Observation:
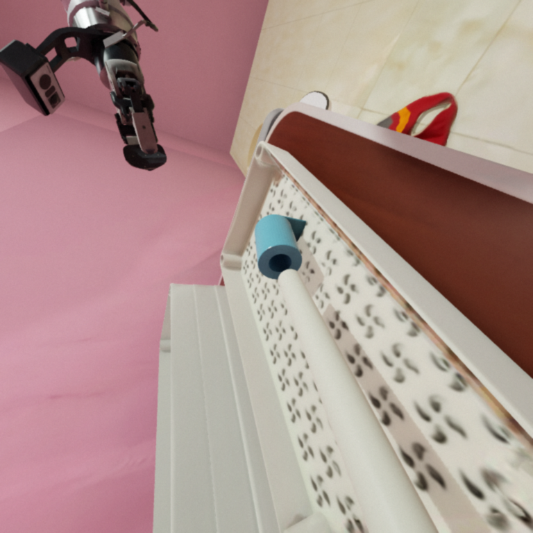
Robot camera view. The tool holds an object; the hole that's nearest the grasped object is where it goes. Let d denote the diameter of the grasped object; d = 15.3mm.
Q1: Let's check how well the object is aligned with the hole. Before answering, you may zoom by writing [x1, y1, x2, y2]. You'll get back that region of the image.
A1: [230, 210, 350, 330]
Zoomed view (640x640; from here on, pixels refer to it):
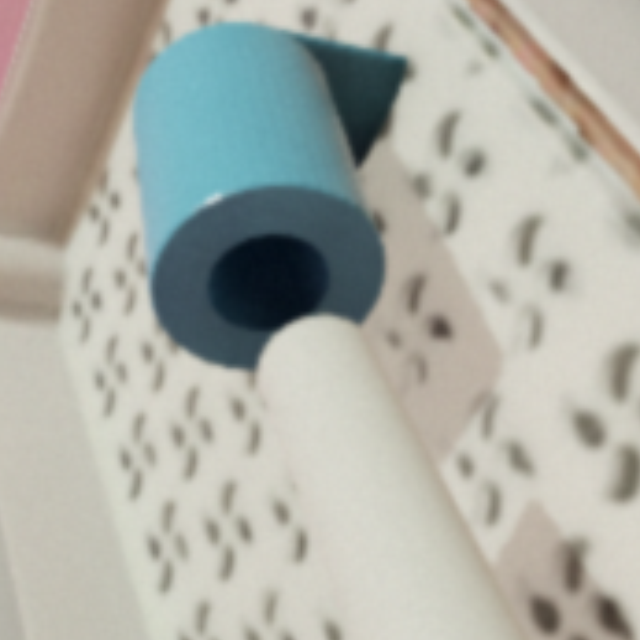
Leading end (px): [315, 366]
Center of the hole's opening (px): [268, 284]
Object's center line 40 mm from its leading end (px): [411, 581]
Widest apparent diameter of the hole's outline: 123 px
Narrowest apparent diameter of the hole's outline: 95 px
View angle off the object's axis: 36 degrees
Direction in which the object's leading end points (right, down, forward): [-0.15, -0.49, 0.86]
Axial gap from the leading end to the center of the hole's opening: 17.9 mm
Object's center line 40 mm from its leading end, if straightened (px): [380, 630]
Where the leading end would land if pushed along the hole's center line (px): [294, 280]
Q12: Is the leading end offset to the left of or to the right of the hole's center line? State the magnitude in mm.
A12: Right, 3.7 mm
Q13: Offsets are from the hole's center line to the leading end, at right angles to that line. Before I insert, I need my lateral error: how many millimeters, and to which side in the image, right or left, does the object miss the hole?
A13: 3.7 mm, right
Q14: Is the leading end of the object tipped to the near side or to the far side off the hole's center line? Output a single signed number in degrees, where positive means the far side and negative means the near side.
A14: +9
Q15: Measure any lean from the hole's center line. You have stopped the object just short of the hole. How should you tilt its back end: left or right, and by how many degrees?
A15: Left, 6°
